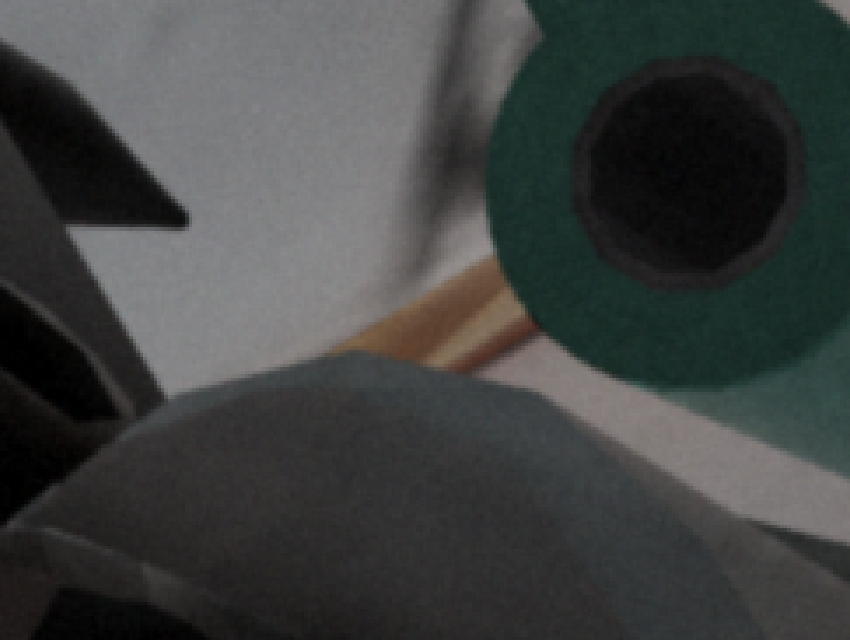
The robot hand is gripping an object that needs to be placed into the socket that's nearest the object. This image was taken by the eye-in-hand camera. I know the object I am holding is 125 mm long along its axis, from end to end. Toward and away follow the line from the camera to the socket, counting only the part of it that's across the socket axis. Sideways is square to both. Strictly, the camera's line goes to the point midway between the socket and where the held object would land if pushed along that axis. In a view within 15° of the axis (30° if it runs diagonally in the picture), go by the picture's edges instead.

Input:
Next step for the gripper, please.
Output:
Swing the object's back end 8 degrees closer to the camera, pivoting on its leading end. Shift the object 0.0153 m up in the image and 0.0118 m closer to the camera. Then push it straight in.

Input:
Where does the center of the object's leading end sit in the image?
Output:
[182, 220]

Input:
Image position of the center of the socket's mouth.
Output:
[686, 172]

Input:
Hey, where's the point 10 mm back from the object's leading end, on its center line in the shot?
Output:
[67, 167]

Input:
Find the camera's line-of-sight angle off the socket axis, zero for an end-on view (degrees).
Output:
21 degrees

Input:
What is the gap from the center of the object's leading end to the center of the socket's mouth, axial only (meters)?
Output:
0.0294 m

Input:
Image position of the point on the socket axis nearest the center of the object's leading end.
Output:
[507, 50]

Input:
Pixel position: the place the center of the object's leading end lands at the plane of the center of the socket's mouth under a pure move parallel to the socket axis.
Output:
[403, 312]

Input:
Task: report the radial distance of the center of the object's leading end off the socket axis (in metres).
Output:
0.0193 m
